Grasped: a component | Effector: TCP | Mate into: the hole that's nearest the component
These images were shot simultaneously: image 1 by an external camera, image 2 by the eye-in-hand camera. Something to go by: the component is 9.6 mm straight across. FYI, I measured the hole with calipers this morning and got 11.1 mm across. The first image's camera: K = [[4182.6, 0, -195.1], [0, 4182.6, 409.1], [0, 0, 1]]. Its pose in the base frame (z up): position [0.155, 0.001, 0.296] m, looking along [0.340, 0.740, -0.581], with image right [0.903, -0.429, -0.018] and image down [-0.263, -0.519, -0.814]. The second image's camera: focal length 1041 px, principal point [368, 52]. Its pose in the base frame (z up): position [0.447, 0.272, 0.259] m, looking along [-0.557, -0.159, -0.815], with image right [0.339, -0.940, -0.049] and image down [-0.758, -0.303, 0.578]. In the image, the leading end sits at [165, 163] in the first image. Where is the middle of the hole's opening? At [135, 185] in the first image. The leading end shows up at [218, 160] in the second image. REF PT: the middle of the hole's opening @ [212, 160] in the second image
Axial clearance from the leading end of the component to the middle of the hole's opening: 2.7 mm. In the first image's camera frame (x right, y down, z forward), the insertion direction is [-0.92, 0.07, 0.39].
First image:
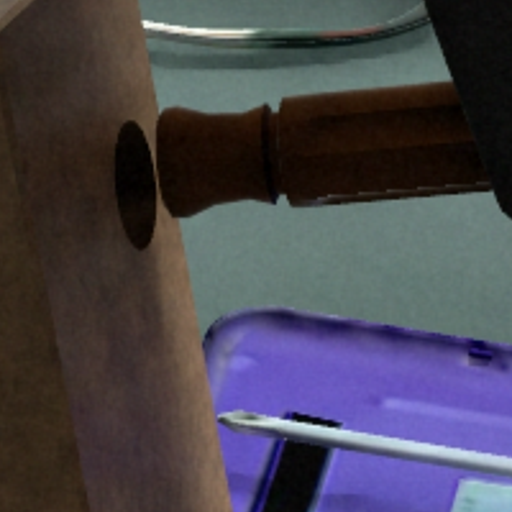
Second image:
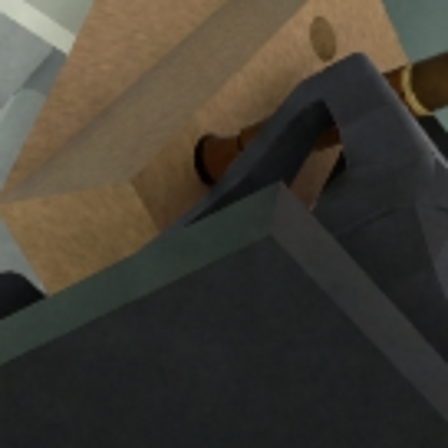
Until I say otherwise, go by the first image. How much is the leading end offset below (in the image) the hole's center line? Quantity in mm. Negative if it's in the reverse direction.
-1.6
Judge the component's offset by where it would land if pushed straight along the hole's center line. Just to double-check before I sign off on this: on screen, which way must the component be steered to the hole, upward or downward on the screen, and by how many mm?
Downward, 1.6 mm
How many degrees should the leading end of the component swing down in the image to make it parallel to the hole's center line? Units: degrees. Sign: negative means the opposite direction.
0
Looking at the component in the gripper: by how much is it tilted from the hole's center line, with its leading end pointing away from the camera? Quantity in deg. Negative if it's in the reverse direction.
-7
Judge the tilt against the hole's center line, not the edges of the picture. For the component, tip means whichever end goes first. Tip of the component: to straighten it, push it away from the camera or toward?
Away
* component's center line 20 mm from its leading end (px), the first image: [401, 142]
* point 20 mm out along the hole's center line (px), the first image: [364, 163]
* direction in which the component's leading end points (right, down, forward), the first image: [-0.96, 0.07, 0.27]
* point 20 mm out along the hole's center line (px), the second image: [293, 146]
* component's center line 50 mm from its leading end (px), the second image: [430, 84]
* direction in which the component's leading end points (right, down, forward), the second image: [-0.80, 0.31, 0.51]
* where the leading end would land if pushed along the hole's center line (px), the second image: [207, 162]
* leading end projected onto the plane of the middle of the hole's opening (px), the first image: [134, 166]
